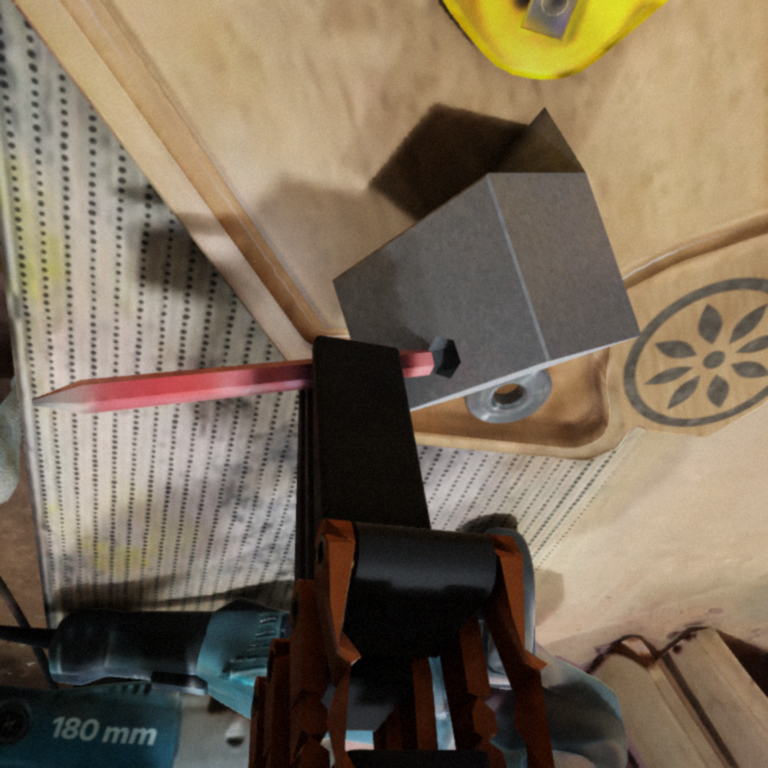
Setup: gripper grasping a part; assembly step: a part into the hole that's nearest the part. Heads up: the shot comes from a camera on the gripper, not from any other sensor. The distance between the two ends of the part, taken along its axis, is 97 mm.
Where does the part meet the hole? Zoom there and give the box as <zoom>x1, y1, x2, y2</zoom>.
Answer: <zoom>380, 310, 480, 410</zoom>
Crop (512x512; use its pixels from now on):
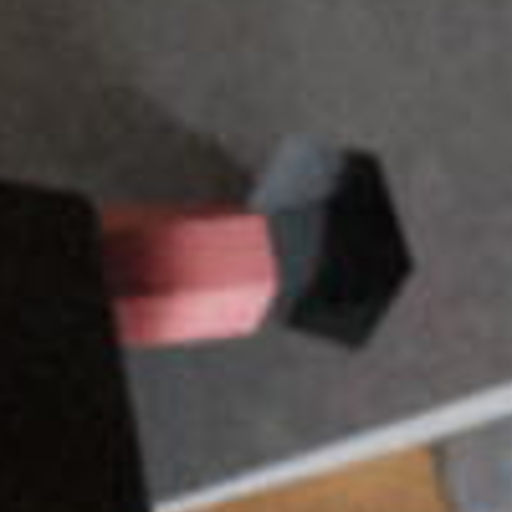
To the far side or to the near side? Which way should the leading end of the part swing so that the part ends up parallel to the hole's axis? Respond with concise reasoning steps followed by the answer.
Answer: If it were straight, the part would be seen about 48° from end-on
It's seen about 58° from end-on
Its back end leans 58 - 48 = 10° to the far side, so its leading end points to the near side
Answer: Far side
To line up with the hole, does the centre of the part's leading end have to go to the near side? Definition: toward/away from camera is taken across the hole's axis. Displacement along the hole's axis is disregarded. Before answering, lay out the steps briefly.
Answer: Leading end at (239,264), hole at (325,241)
Gap along the axis ≈ 2.2 mm
Pushed straight in, it lands at (269,257)
Its miss has a component of 58.4 px to the far side
Scale that way ≈ 12.79 px/mm
Offset = 58.4 / 12.79 = 4.6 mm
Answer: Yes
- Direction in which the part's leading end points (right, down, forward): [0.88, -0.10, 0.47]
